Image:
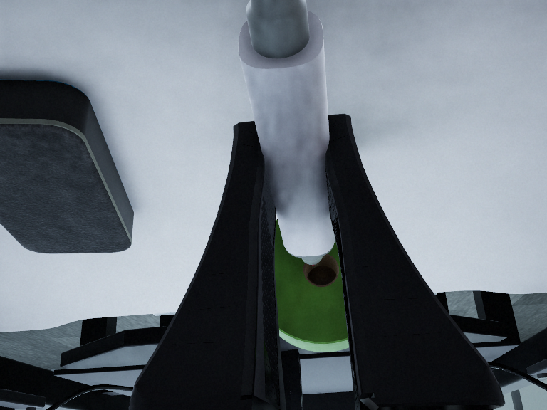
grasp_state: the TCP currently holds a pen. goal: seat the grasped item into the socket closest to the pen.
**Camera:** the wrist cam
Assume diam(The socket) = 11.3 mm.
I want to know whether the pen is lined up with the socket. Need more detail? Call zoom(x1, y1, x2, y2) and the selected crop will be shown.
zoom(260, 210, 360, 310)
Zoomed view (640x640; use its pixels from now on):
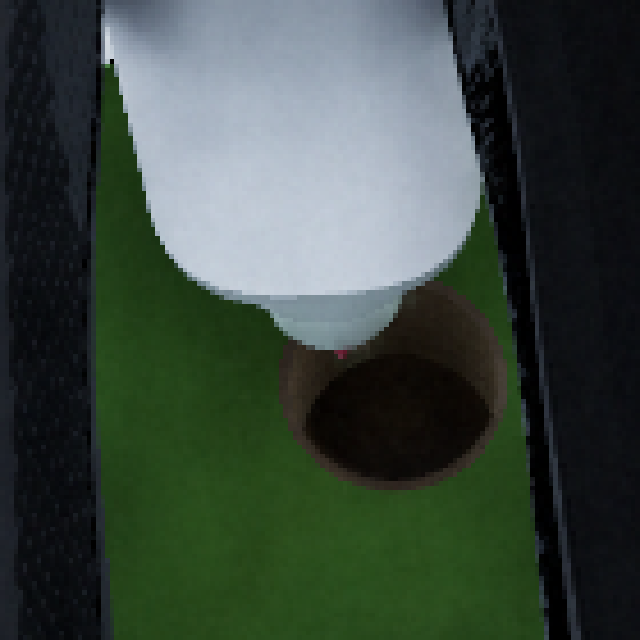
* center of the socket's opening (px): (393,381)
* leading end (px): (343,352)
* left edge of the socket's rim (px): (290,392)
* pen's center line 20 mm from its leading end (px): (318,180)
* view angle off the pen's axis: 26°
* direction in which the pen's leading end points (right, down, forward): [0.12, 0.52, 0.84]
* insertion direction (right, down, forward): [0.11, 0.42, 0.90]
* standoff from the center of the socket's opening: 1.5 mm
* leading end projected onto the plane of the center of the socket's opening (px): (344,361)
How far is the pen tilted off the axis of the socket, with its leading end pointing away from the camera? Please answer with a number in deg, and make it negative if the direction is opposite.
-7
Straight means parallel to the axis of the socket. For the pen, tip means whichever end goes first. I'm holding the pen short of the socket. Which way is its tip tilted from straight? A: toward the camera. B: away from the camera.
A
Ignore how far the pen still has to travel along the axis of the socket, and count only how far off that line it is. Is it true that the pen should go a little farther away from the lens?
No
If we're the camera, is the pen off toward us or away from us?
away from us
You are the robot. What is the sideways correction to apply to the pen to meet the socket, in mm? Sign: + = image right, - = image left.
+2.5 mm
